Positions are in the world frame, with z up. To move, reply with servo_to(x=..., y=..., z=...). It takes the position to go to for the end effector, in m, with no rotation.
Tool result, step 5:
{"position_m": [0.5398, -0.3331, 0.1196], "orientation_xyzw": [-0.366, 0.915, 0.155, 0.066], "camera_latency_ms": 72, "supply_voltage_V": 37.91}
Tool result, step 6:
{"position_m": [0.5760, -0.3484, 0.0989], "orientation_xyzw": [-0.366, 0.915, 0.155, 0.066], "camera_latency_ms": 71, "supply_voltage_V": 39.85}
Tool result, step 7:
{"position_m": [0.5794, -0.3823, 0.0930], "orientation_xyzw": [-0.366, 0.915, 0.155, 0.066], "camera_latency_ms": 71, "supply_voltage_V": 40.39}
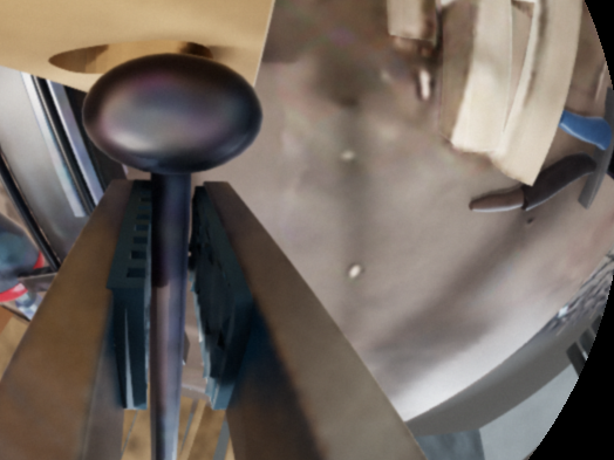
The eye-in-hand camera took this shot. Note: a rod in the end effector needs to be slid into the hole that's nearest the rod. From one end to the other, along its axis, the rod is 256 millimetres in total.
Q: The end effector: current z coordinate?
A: 0.0930
